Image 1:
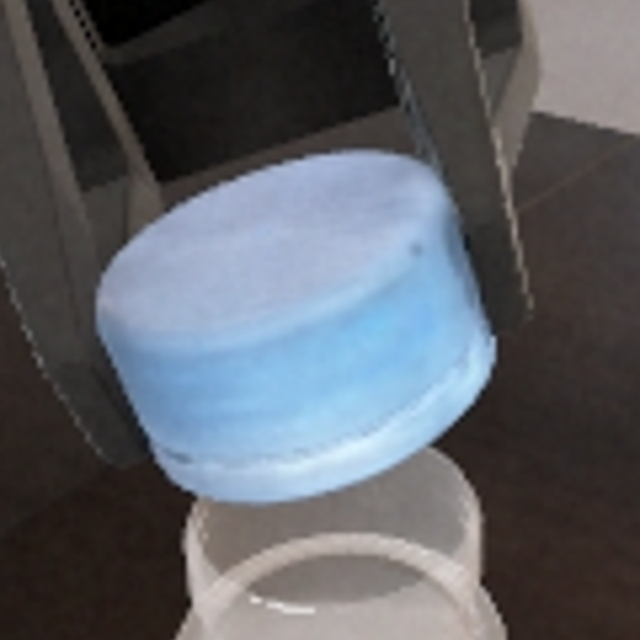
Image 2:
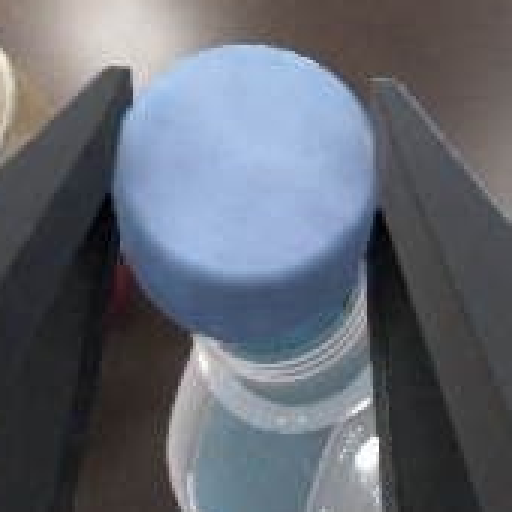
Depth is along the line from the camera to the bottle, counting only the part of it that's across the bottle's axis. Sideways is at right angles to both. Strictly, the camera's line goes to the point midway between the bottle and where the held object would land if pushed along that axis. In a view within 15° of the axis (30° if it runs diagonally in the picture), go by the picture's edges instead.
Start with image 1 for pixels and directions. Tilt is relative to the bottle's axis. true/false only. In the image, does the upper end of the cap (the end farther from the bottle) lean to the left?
true
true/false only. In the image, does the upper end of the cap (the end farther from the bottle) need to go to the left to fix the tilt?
false
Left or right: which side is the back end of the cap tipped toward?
Left
